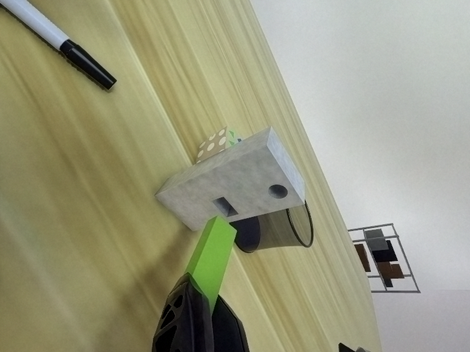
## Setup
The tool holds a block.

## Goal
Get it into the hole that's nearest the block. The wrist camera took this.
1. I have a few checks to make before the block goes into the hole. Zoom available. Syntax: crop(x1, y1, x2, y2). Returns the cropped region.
crop(140, 160, 290, 310)
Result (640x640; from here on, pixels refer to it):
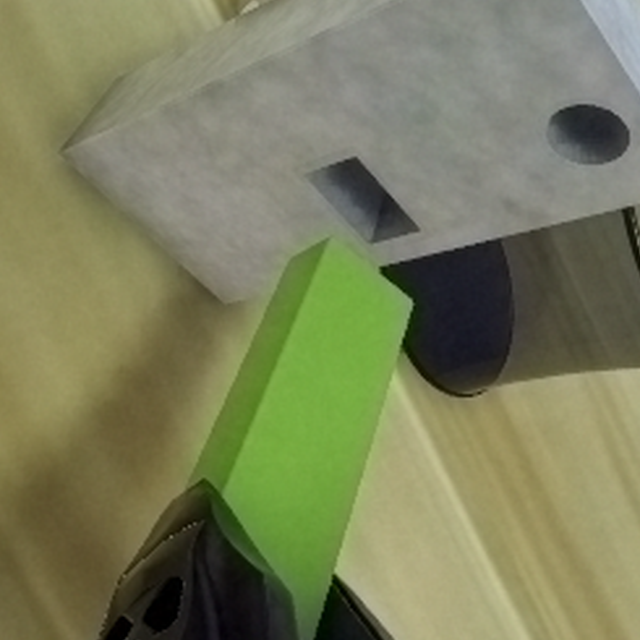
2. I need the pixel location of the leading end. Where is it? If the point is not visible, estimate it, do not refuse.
(352, 278)
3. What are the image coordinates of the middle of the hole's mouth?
(362, 202)
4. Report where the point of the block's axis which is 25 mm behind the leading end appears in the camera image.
(311, 388)
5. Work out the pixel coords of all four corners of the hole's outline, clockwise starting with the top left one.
(302, 174), (356, 156), (421, 230), (368, 244)
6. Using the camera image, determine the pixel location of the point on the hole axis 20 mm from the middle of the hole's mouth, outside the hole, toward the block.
(334, 277)
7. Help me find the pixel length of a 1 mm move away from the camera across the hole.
2.9
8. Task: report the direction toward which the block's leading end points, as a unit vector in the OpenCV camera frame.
[0.25, -0.61, 0.75]
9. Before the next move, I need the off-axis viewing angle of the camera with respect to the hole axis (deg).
52.1
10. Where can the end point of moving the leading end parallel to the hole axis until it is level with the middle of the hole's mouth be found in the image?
(374, 216)
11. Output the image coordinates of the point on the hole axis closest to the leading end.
(339, 264)
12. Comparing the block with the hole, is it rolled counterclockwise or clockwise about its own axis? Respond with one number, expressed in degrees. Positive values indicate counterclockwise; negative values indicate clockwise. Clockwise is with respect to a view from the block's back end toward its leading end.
10.9
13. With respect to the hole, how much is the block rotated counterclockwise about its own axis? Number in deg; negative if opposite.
10.9
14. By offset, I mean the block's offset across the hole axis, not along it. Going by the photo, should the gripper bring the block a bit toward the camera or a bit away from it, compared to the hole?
A bit toward the camera, 3.0 mm.
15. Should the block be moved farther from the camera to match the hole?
No
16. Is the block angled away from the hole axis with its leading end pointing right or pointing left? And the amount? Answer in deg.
0.6 degrees right
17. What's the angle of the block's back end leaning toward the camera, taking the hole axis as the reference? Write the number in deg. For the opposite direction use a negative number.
1.0
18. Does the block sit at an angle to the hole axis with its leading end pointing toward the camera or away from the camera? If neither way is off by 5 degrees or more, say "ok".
ok
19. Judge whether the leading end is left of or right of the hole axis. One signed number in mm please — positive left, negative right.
-3.5
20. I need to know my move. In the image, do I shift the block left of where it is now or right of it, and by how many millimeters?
Left of it, 3.5 mm
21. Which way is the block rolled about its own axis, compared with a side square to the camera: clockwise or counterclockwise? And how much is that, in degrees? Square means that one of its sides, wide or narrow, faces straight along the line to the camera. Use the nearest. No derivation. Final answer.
29.1 degrees clockwise
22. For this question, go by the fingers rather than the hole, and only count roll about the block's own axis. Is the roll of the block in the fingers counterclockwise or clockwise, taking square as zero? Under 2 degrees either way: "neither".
counterclockwise
